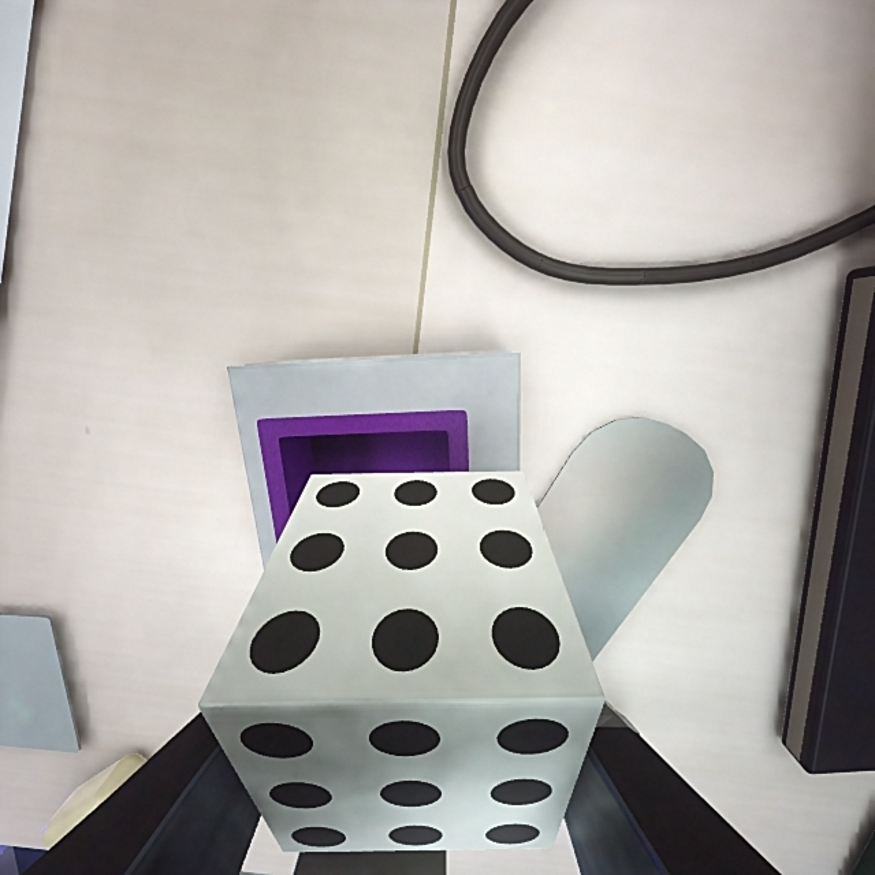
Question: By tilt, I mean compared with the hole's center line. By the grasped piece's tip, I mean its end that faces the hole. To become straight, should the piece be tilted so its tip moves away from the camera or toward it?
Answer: It should be tilted so its tip moves away from the camera.
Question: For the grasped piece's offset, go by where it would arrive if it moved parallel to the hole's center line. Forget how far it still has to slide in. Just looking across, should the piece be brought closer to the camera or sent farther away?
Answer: farther away
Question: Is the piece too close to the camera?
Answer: Yes.
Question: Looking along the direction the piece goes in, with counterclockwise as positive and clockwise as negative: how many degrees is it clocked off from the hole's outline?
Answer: -2°
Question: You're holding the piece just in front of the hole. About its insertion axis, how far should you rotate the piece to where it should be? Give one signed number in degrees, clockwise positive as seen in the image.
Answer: -2°
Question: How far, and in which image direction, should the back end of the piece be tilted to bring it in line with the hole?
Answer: 5° to the left
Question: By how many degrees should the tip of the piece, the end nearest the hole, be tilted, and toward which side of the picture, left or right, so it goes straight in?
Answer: 5° to the right
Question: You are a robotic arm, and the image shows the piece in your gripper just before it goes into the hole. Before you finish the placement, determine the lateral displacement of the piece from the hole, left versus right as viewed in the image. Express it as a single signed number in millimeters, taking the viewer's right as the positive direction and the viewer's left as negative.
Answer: +19.6 mm
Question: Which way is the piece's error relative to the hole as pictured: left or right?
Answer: Right
